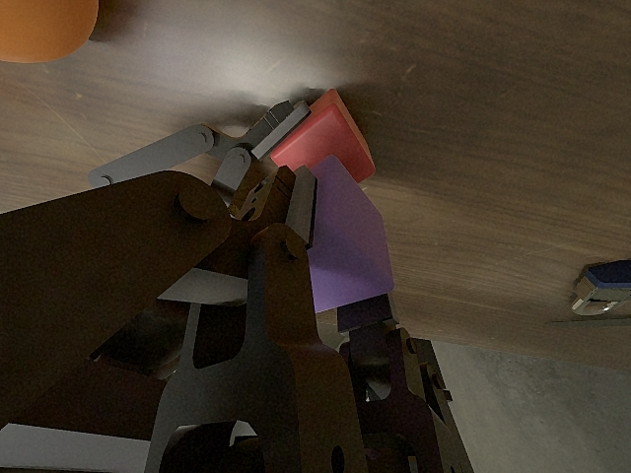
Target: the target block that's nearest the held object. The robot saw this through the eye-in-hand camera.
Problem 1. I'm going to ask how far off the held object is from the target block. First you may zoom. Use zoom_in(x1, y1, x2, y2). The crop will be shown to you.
zoom_in(180, 70, 470, 360)
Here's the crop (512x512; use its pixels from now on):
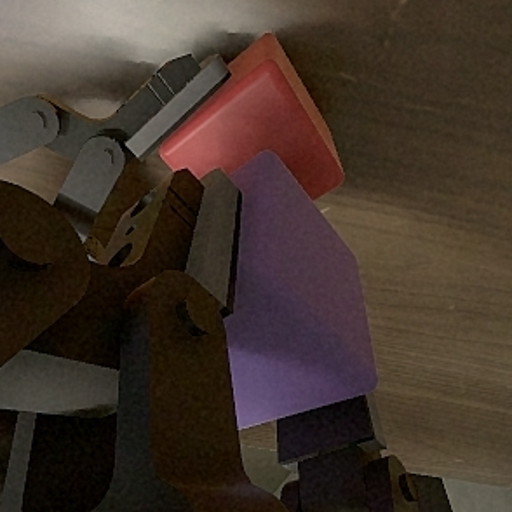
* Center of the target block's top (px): (253, 168)
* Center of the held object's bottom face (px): (254, 244)
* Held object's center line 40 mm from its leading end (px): (241, 368)
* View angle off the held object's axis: 39°
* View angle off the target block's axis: 25°
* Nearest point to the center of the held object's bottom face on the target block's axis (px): (251, 207)
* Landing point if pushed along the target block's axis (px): (255, 203)
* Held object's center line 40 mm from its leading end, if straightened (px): (250, 362)
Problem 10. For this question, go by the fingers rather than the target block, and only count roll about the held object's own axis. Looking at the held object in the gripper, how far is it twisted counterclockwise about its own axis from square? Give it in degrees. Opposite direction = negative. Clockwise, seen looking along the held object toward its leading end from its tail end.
+1
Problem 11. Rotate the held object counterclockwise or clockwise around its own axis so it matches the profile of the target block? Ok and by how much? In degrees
Clockwise, 2°
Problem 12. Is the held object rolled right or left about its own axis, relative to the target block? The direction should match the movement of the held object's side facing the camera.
Left
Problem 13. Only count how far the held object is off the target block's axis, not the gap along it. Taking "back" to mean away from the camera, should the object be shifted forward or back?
forward
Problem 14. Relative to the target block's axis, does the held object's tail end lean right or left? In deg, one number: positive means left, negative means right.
+3
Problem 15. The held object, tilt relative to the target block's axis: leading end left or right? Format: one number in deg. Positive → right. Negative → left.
+3
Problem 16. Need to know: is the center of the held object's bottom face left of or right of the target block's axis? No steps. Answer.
Right
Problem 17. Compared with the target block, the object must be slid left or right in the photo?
Left
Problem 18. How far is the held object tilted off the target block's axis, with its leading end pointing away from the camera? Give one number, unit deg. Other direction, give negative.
-4
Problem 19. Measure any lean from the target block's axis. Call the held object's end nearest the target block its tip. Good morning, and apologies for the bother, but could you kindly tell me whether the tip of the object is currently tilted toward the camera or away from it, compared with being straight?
Toward
